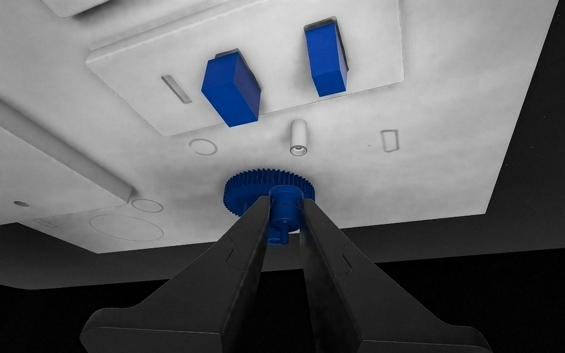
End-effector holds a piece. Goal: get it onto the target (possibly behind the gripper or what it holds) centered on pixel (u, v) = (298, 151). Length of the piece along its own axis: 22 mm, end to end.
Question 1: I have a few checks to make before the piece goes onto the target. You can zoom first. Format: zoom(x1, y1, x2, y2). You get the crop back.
zoom(200, 100, 370, 270)
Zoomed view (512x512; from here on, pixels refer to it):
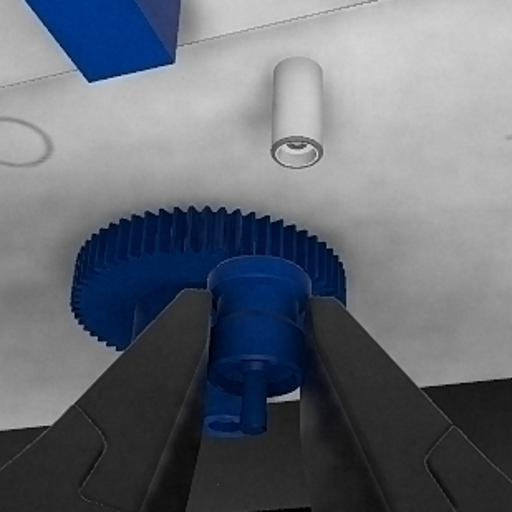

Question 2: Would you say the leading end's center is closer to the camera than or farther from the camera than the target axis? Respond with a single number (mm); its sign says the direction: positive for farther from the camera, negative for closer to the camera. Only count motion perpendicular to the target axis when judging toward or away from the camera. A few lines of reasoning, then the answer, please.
Leading end at (259, 280), target at (296, 154)
Gap along the axis ≈ 26.6 mm
Pushed straight on, it lands at (264, 128)
Its miss has a component of 25.6 px closer to the camera
Scale that way ≈ 3.8 px/mm
Offset = 25.6 / 3.8 = 6.7 mm
=> -6.7

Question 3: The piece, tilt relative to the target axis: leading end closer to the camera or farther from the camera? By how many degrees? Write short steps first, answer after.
Leading end at (259, 280)
20 mm back along its center line: (253, 414)
If it were straight, that would be at (254, 415)
The difference has a component of 1.3 px closer to the camera
At about 2.78 px/mm, that's 1.3 / 2.78 = 0.5 mm
Its back end leans asin(0.5 / 20) = 1° that way, so its leading end points farther from the camera
=> Farther, 1°

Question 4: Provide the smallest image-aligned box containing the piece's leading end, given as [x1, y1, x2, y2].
[208, 253, 311, 304]

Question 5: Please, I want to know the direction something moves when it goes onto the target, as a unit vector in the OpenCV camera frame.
[0.04, -0.85, 0.52]

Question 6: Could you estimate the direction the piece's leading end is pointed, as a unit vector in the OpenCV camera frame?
[0.04, -0.84, 0.54]

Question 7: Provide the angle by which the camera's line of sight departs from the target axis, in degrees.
54°

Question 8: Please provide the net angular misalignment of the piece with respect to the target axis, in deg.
1°
